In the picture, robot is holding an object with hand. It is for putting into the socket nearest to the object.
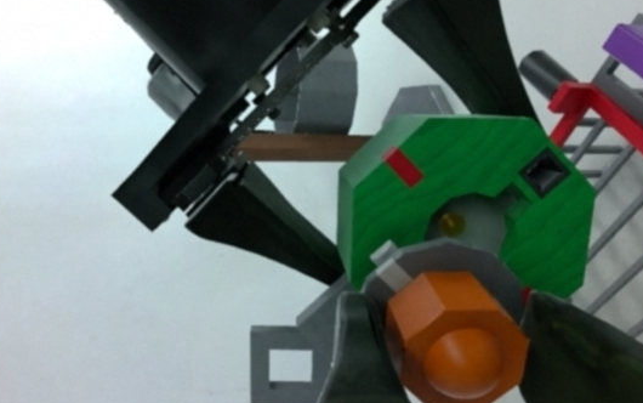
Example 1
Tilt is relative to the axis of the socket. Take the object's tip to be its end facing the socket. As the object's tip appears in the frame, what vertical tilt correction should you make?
Tip tilted down
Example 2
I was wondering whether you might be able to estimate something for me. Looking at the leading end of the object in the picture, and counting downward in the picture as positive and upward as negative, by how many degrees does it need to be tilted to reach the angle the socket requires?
+9°
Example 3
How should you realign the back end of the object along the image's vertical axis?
Tilt it up
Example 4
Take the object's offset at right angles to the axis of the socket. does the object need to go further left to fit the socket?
no
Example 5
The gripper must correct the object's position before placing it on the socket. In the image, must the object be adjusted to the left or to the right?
To the right
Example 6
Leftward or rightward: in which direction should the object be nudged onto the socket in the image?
Rightward
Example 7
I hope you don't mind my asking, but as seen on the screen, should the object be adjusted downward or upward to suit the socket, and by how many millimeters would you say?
Upward, 12 mm
